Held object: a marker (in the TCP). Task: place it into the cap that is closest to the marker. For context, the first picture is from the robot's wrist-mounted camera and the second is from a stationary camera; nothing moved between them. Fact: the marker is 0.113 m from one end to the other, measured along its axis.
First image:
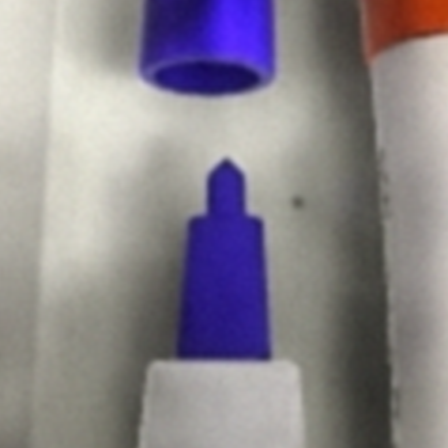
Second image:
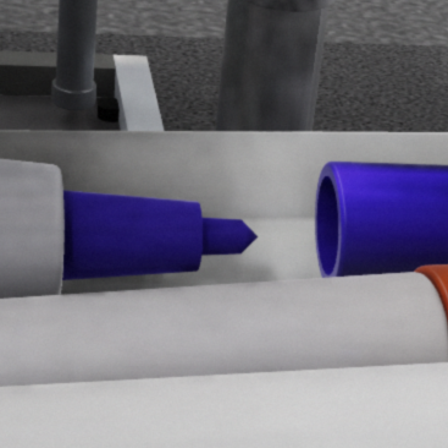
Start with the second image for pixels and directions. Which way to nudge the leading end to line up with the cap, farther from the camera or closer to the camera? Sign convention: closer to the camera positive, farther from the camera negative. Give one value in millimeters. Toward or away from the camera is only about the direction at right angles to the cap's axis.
-2.0
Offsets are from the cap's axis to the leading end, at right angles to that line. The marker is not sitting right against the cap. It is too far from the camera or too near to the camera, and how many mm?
Too near to the camera, by 2.0 mm.
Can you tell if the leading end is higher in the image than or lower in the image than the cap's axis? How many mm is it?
Lower, 1.2 mm
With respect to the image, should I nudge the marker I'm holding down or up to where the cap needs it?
up
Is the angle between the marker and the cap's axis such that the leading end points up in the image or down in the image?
Down
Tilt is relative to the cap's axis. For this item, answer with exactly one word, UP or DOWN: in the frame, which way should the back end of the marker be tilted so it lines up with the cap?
DOWN
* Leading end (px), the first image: (226, 156)
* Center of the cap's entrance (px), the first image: (207, 78)
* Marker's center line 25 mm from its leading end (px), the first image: (223, 392)
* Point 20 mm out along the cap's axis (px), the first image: (202, 261)
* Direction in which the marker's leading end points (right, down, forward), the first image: [0.03, -0.95, 0.32]
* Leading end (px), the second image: (258, 236)
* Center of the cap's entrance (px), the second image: (327, 225)
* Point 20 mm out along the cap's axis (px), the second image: (155, 228)
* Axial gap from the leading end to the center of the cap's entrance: 8.6 mm
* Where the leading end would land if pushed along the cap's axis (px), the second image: (331, 235)
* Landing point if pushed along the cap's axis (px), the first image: (227, 79)
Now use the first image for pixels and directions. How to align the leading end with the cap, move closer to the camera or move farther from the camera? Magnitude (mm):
Closer, 0.4 mm
